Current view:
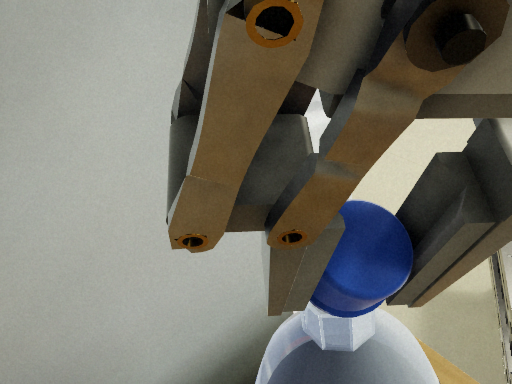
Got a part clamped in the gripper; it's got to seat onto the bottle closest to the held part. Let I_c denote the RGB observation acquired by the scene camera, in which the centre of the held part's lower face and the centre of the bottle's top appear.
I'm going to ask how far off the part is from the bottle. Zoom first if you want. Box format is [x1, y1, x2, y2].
[220, 130, 420, 330]
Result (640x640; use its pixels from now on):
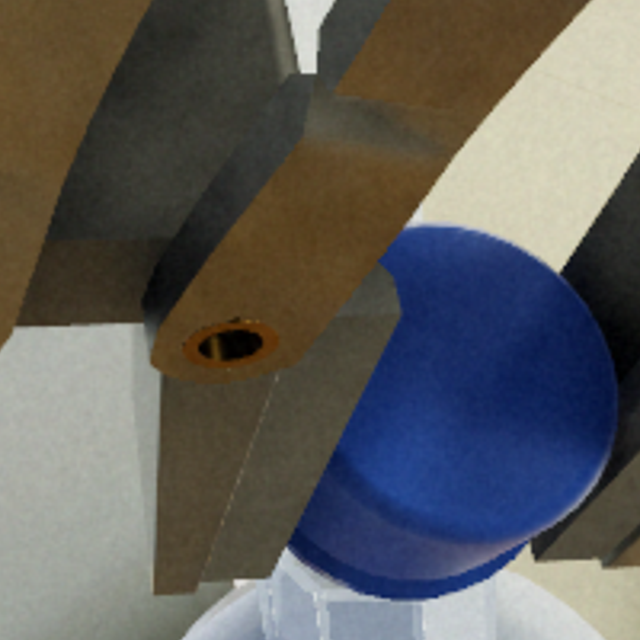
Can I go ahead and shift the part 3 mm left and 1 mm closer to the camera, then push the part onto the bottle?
Not yet. Tilt the part's top 15.8° left and 27.3° farther from the camera, pivoting on its leading end. Then make that move, and slide it straight on.
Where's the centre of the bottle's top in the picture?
[369, 500]
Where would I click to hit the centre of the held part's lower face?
[392, 435]
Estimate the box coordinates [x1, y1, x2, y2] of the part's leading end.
[233, 285, 548, 600]
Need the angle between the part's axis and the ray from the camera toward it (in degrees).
21.8
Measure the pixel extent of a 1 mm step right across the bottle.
9.3
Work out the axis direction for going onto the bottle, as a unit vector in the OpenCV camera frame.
[0.17, 0.78, 0.60]
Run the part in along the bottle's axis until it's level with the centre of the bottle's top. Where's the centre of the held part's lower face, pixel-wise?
[396, 491]
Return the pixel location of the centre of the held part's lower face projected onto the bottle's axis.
[365, 443]
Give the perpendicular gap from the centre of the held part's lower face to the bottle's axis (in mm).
3
